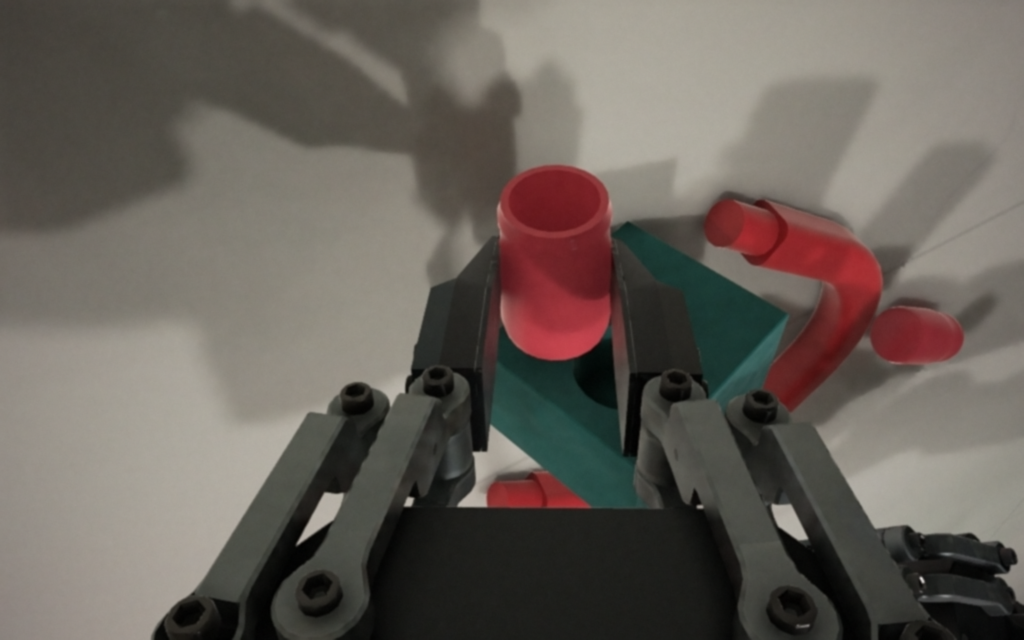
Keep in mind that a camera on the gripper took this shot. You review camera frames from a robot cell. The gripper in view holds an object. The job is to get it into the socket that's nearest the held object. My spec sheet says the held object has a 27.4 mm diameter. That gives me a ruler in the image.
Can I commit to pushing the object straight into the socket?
Not yet. Shift the object 18.7 mm right. Then slide it straight in.
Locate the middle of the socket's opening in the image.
(624, 365)
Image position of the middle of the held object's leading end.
(555, 323)
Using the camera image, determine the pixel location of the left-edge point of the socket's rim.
(571, 362)
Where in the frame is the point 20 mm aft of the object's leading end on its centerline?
(555, 269)
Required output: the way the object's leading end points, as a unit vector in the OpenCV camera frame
[0.05, 0.64, 0.77]
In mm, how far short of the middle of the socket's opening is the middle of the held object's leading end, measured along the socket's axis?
16.7 mm
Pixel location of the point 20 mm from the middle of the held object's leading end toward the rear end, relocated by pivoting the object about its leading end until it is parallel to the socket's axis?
(555, 270)
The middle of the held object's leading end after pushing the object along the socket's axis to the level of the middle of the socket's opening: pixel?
(556, 361)
